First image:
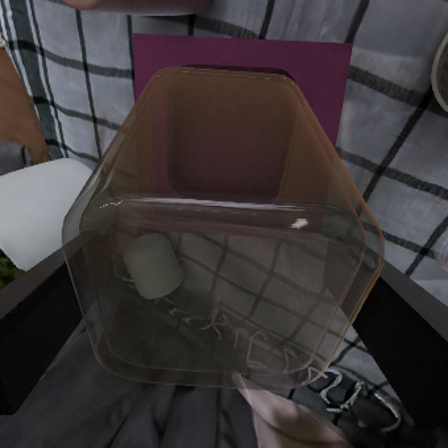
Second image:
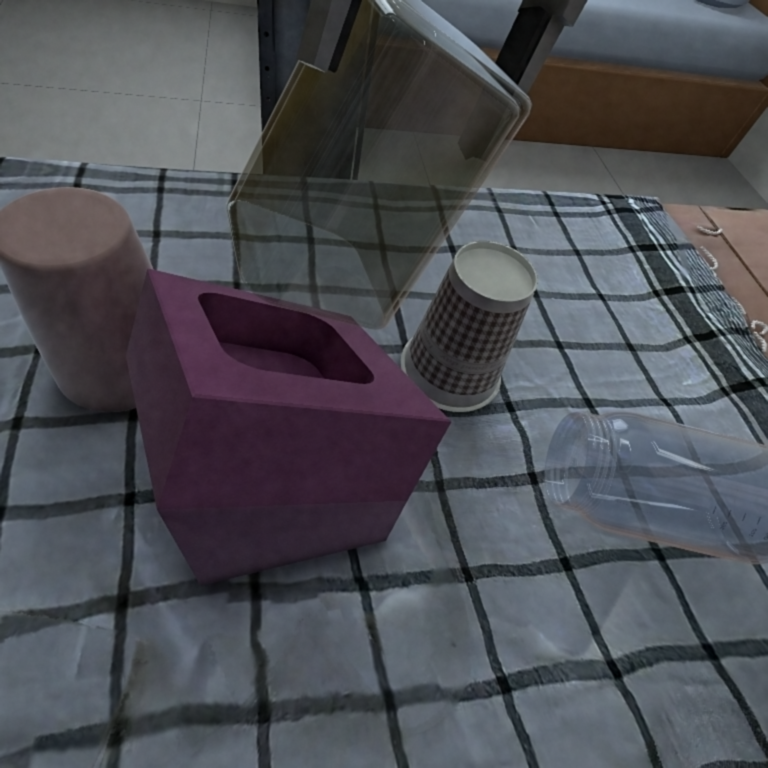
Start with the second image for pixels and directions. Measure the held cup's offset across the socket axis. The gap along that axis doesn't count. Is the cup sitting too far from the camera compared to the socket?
No

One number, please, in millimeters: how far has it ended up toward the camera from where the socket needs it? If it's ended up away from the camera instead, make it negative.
+8 mm

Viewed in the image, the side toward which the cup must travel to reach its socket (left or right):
Right

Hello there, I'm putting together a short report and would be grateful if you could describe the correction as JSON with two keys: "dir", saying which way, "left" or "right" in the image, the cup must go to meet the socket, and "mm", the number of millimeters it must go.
{"dir": "right", "mm": 2}

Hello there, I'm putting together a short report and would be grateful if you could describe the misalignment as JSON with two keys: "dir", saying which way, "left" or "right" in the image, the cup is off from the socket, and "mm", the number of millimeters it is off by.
{"dir": "left", "mm": 2}

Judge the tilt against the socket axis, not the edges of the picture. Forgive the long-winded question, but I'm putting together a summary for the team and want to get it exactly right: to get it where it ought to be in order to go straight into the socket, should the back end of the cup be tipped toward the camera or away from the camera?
Away

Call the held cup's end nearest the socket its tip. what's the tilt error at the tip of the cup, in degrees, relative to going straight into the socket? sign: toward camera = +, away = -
-17°

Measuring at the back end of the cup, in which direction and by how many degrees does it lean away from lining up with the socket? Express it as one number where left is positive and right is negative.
-9°

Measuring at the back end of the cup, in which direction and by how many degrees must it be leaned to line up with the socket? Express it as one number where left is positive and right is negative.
+9°
